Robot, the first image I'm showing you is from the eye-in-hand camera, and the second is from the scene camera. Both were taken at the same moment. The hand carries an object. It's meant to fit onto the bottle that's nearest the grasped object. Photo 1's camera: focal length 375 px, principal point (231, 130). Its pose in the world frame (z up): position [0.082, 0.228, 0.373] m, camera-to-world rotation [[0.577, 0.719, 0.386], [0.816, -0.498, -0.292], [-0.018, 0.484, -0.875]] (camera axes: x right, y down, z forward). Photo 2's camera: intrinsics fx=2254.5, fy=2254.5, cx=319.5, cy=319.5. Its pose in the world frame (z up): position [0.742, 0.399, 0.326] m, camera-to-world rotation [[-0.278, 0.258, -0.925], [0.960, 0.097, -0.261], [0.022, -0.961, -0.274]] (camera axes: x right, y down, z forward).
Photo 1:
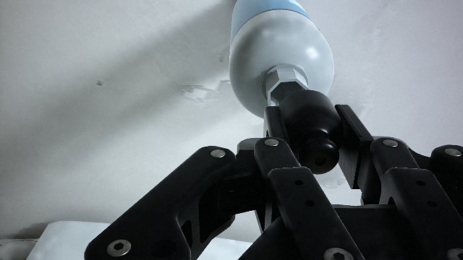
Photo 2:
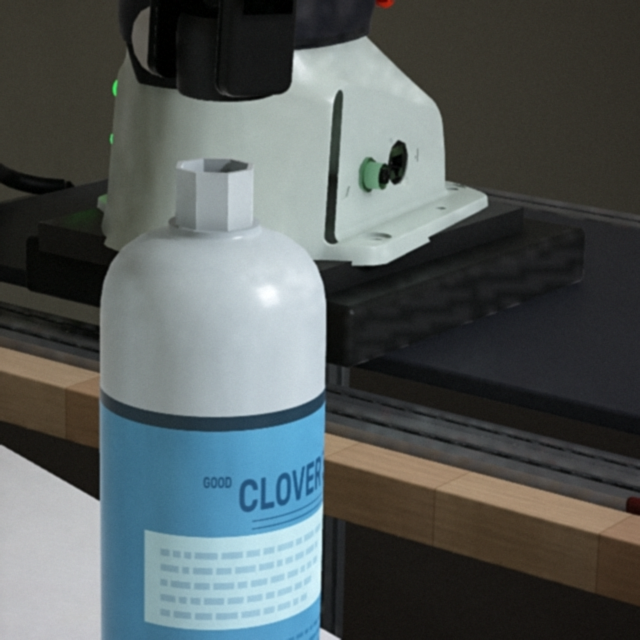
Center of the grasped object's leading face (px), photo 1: (304, 115)
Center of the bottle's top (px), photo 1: (288, 98)
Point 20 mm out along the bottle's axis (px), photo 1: (293, 115)
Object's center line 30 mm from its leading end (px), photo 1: (316, 151)
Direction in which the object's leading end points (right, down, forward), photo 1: [0.00, -0.51, 0.86]
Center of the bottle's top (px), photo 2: (214, 165)
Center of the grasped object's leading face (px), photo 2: (227, 92)
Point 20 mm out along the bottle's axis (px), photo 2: (215, 94)
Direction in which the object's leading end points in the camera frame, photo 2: [-0.01, 0.95, 0.30]
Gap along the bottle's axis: 21.1 mm
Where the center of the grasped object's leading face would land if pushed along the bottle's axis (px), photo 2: (226, 168)
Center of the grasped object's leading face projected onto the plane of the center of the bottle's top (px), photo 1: (297, 97)

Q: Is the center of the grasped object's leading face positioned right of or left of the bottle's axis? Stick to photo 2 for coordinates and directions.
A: Right

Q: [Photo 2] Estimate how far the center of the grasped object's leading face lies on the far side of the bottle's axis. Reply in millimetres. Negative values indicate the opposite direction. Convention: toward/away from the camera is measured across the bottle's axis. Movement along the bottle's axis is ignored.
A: -3.6

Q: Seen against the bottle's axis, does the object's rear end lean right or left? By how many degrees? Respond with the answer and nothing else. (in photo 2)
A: Left, 0.6 degrees

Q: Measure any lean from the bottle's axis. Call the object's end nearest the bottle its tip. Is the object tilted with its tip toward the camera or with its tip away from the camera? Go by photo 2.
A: It's tilted 1.7° with its tip away from the camera.
